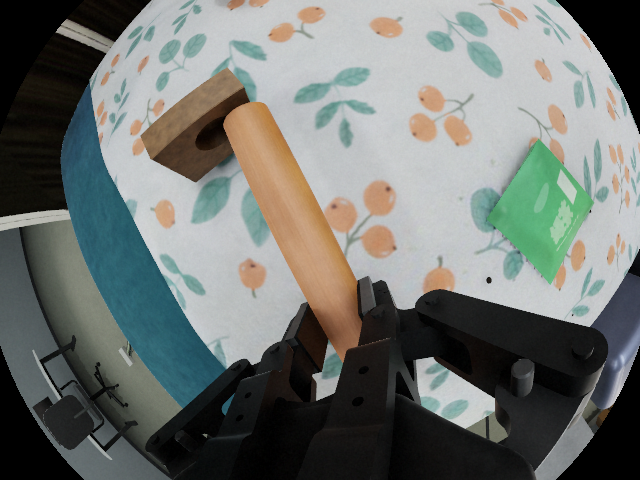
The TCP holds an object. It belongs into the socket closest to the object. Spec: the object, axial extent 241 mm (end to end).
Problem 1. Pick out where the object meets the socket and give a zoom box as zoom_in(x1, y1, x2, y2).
zoom_in(130, 10, 410, 290)
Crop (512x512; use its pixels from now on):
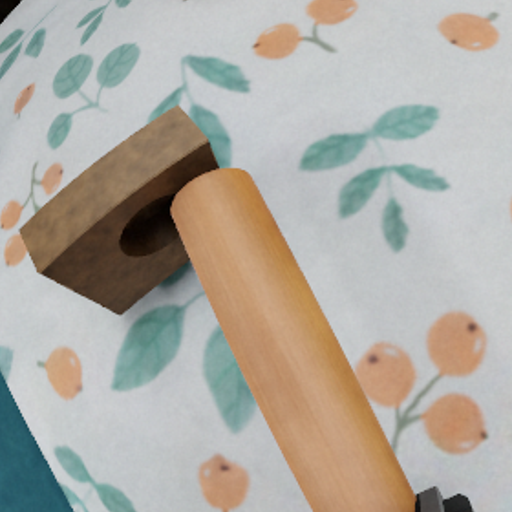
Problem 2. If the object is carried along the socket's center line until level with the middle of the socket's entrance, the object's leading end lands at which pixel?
(203,184)
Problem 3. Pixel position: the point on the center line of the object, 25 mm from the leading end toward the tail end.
(242,259)
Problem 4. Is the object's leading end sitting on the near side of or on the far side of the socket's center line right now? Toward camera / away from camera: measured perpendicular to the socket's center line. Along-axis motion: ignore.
Near side
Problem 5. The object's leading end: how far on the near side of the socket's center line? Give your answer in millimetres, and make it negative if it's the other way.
4
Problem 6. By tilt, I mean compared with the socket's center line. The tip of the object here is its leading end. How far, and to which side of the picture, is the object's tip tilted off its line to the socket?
10° to the right
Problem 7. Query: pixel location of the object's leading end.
(210,194)
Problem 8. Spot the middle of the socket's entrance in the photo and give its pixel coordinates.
(158,226)
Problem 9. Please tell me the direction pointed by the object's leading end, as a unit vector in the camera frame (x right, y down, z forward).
[-0.45, -0.89, -0.06]
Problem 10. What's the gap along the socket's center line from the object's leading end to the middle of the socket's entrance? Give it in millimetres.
5 mm
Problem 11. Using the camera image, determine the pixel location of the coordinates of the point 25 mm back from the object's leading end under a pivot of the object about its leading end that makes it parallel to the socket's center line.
(255,251)
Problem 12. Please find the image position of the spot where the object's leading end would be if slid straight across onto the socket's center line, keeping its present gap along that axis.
(164,236)
